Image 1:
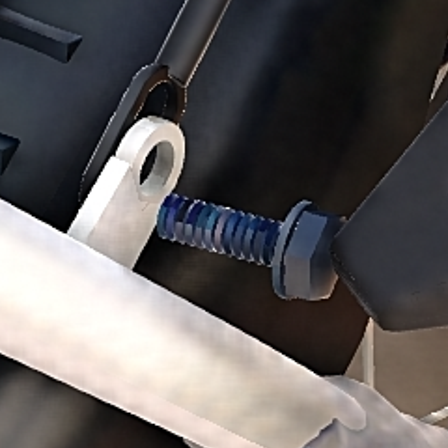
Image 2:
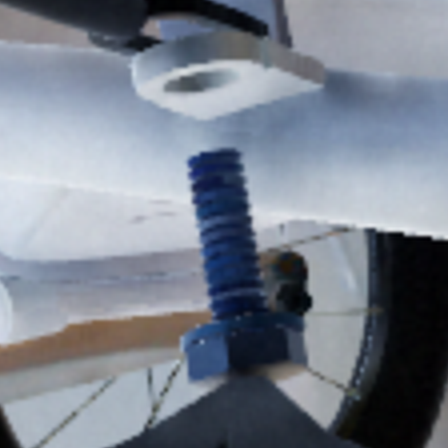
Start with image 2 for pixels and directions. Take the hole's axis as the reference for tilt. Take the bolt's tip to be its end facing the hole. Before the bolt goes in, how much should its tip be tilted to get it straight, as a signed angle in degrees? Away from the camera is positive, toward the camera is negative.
-7°
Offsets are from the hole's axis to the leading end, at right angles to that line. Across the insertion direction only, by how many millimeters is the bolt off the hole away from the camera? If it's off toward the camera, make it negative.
+6.4 mm
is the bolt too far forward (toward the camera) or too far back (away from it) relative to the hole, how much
too far back, 6.4 mm
